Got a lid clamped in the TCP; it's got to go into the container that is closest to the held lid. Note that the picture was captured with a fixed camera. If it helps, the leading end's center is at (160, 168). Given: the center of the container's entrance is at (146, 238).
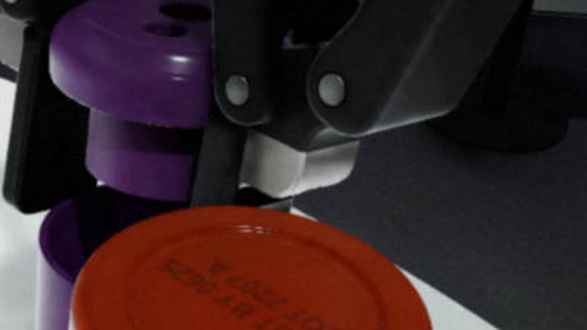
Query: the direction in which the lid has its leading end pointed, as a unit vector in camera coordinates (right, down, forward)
[-0.11, 0.91, 0.41]

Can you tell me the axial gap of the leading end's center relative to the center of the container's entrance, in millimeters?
16

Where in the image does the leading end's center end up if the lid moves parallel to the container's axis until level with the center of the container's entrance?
(154, 236)

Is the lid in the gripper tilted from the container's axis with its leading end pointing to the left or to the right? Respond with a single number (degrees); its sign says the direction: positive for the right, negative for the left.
-1

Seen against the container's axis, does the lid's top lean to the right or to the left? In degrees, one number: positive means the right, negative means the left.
1

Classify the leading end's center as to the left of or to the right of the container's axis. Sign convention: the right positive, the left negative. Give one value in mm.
2

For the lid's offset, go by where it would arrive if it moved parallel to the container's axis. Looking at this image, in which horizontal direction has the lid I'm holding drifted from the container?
To the right.

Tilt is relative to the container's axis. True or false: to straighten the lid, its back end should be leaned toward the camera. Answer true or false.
true

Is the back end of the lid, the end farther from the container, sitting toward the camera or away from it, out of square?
Away from it

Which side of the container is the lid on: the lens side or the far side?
the far side

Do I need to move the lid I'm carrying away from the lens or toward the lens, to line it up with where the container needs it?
I need to move it toward the lens.
